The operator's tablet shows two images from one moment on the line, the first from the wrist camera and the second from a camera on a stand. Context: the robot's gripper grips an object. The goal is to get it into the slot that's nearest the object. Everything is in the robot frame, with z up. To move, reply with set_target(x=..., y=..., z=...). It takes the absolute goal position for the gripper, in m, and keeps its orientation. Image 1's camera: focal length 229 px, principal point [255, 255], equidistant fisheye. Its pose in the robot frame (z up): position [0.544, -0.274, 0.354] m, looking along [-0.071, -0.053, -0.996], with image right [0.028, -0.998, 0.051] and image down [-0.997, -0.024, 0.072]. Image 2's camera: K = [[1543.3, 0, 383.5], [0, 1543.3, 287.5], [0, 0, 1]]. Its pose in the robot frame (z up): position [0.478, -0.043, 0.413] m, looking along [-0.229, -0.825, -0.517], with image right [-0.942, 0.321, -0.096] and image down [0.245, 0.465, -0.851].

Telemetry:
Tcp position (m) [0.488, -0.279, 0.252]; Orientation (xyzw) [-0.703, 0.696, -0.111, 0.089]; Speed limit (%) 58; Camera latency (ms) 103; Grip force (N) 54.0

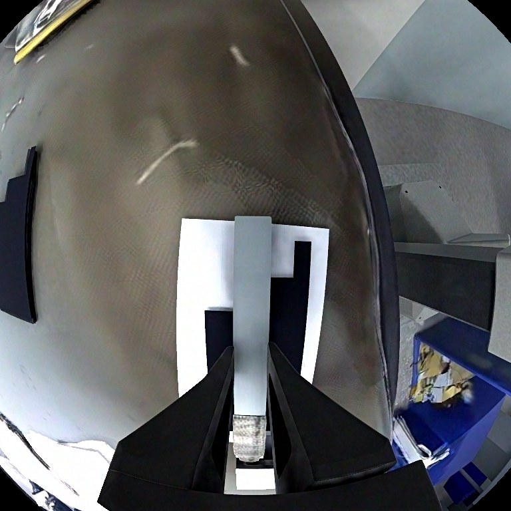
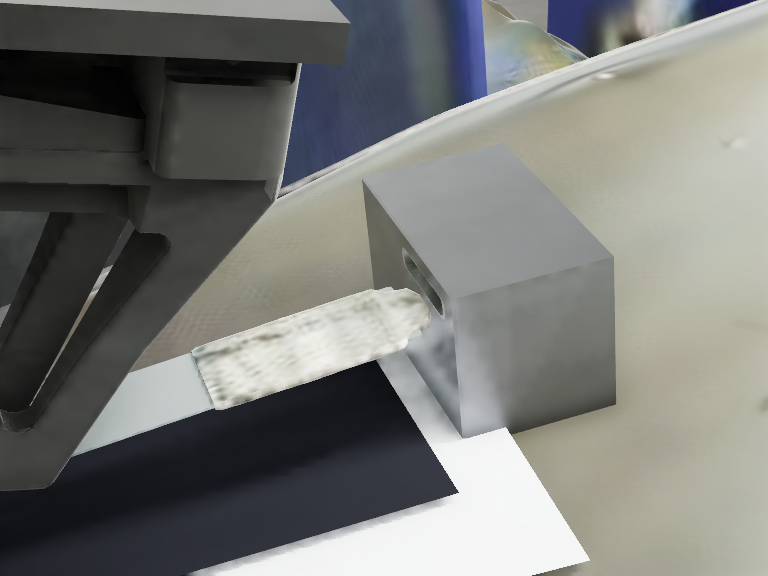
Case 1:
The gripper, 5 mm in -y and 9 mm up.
set_target(x=0.488, y=-0.284, z=0.261)
